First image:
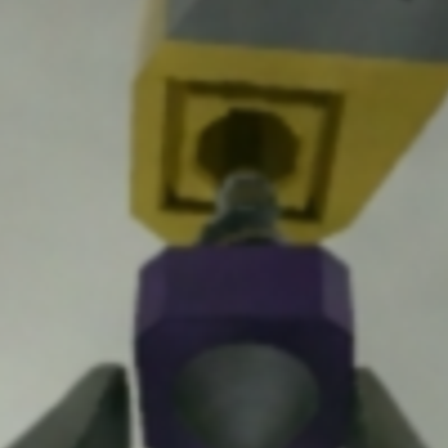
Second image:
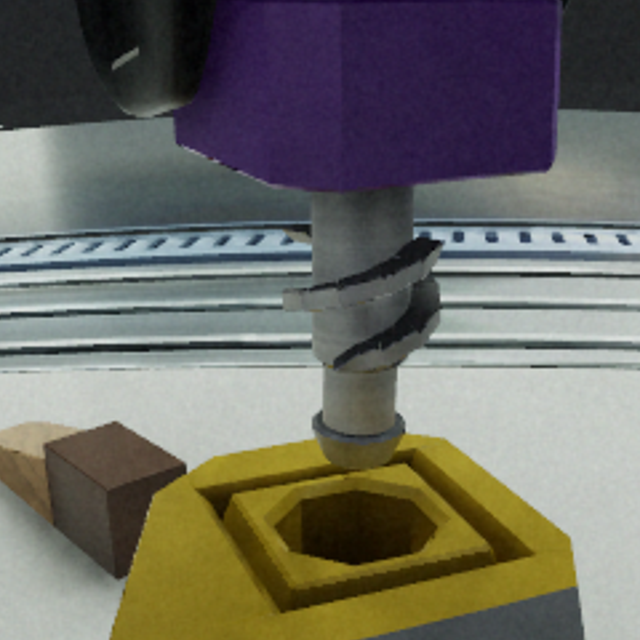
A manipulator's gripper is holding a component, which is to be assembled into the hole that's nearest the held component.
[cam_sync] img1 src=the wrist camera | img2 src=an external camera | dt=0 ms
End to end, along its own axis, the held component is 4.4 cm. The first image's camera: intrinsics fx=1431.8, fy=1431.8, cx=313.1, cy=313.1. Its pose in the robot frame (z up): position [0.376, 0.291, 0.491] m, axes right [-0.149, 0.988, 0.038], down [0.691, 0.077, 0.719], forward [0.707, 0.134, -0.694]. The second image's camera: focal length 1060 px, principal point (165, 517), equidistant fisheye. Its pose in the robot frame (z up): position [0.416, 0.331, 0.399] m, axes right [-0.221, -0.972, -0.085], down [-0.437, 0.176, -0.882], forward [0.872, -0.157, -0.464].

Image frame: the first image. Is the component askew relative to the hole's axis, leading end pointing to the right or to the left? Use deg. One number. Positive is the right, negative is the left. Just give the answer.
0
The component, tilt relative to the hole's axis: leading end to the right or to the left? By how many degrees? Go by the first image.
0°
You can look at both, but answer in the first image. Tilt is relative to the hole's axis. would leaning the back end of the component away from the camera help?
yes
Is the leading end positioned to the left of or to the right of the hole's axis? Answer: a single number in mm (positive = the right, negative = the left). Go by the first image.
-0.3
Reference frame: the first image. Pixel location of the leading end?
(245, 184)
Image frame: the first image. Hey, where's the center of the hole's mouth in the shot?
(248, 155)
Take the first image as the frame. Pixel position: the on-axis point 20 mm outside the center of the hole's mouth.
(249, 274)
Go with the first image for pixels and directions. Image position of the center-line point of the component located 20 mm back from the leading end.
(245, 300)
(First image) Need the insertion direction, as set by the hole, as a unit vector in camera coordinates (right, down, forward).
[-0.04, -0.72, 0.69]
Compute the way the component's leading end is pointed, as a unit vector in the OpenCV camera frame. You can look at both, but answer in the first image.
[-0.03, -0.67, 0.74]
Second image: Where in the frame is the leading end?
(357, 455)
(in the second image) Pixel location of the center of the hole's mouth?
(356, 517)
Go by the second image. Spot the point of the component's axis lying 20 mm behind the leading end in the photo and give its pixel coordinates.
(362, 195)
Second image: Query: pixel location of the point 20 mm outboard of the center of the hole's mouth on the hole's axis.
(352, 264)
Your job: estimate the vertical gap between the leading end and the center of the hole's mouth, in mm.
5.1
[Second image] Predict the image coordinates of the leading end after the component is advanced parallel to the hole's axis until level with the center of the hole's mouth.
(357, 515)
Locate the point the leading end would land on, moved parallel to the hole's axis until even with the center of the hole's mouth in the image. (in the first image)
(245, 156)
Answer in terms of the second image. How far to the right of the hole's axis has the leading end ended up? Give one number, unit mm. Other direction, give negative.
0.1
